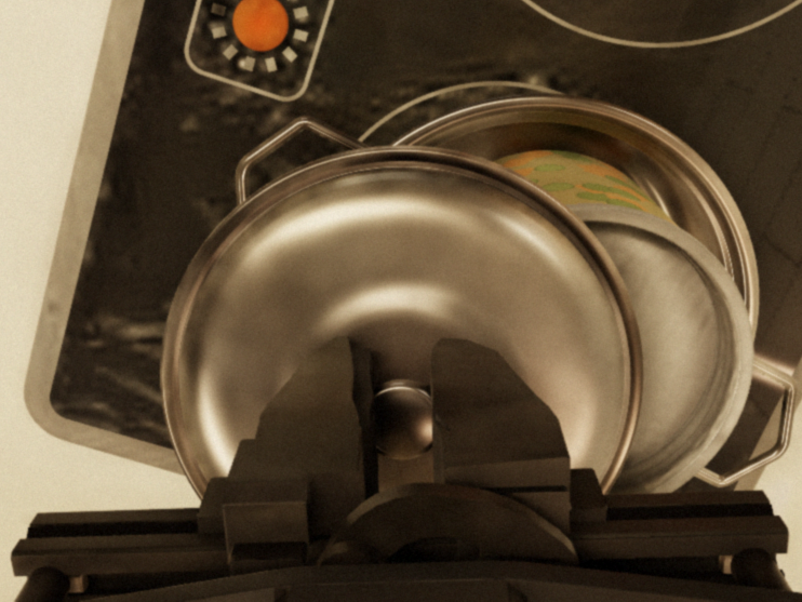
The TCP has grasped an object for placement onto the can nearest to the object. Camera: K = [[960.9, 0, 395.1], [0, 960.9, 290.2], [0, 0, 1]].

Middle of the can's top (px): (580, 374)
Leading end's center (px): (401, 386)
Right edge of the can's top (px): (755, 337)
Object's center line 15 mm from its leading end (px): (401, 416)
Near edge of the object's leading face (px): (343, 151)
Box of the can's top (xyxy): [407, 206, 753, 522]
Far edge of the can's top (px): (607, 520)
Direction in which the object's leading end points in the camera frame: [0.00, -0.25, 0.97]
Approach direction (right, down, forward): [0.00, -0.34, 0.94]
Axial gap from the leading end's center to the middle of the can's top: 4.4 mm
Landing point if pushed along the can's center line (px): (401, 376)
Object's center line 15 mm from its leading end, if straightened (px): (402, 423)

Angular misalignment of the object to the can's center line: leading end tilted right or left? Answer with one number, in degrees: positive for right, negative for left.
-1

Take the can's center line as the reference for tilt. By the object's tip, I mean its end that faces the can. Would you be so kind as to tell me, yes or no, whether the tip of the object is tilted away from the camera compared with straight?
Yes
